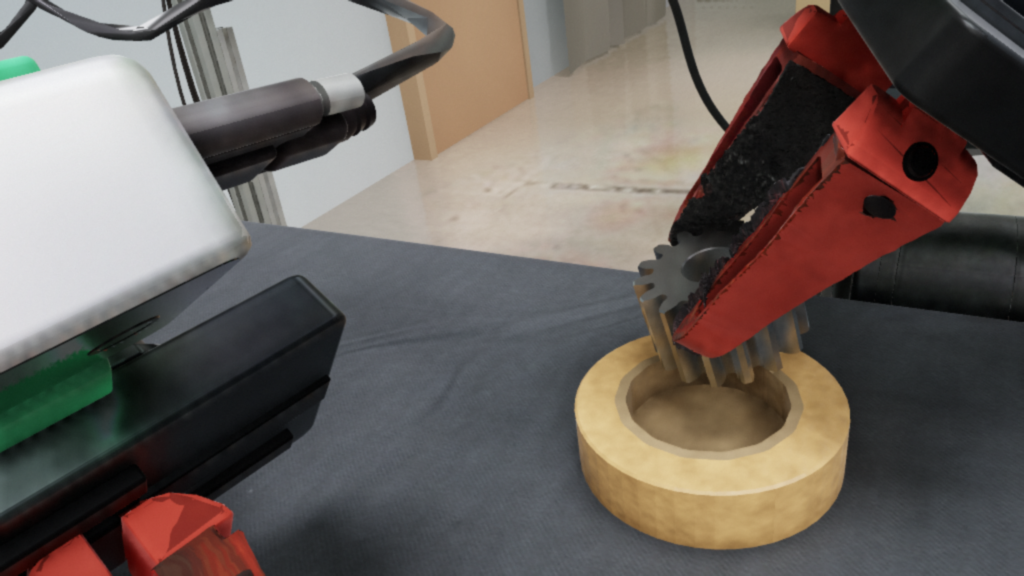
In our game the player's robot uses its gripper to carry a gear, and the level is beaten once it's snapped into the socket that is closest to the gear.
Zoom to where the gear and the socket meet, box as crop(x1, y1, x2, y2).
crop(590, 190, 930, 530)
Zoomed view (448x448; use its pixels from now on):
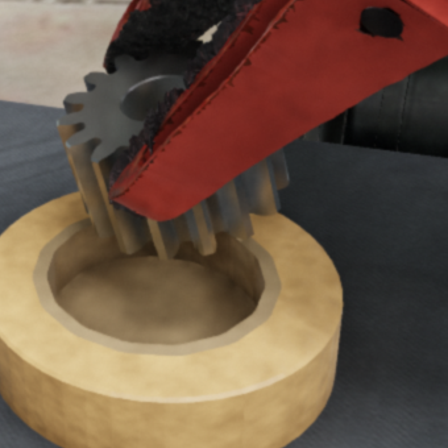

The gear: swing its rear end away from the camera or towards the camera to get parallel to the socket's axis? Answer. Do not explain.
away

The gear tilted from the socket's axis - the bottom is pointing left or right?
right

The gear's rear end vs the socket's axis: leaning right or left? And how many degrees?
left, 12°

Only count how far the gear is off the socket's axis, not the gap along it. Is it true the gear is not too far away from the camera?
No
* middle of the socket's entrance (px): [153, 273]
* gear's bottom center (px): [184, 191]
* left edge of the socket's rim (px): [47, 269]
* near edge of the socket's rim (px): [151, 344]
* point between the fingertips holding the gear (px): [134, 142]
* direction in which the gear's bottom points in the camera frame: [0.35, 0.78, 0.51]
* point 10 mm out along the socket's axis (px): [152, 234]
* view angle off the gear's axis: 51°
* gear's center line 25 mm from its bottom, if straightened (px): [185, 88]
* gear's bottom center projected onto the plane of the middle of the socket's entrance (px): [183, 230]
